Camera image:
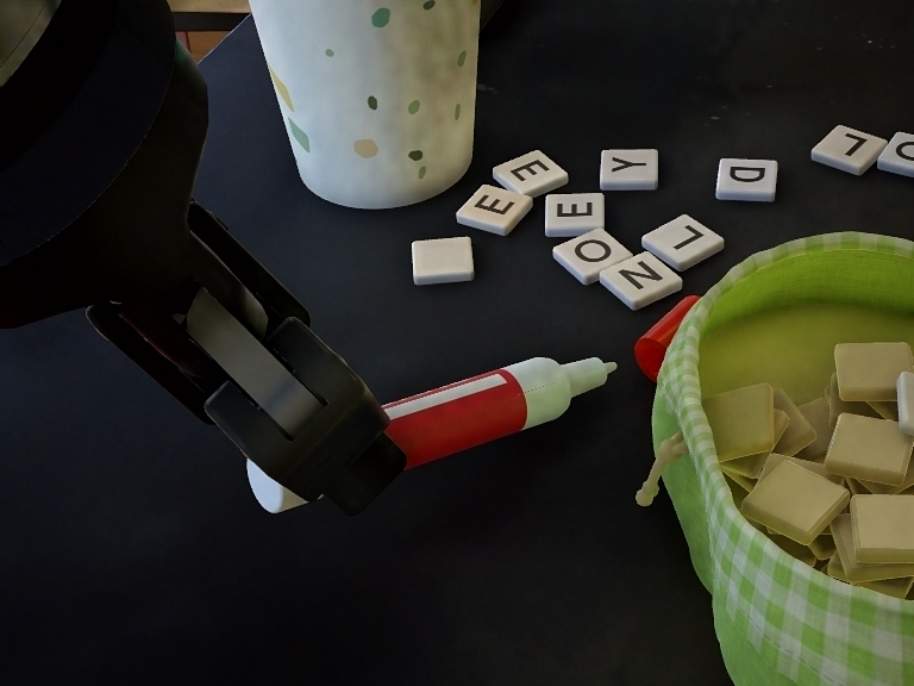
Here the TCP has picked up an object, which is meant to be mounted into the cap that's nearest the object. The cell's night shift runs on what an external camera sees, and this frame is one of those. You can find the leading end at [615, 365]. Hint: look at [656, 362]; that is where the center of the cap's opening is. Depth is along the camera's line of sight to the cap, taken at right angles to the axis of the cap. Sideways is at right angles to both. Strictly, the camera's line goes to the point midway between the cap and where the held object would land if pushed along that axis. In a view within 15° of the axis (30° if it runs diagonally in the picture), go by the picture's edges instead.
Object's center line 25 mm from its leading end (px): [545, 388]
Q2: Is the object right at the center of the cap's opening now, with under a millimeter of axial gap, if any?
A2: No
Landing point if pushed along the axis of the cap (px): [631, 353]
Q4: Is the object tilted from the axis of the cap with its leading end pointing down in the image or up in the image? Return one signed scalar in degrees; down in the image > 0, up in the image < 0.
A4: 16
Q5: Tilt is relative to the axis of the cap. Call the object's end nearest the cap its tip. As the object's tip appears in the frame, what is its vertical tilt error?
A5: Tip tilted down
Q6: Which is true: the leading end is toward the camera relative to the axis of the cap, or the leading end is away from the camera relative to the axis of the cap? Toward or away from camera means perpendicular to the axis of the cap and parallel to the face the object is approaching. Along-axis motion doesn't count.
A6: Away
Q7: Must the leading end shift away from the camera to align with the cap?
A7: No
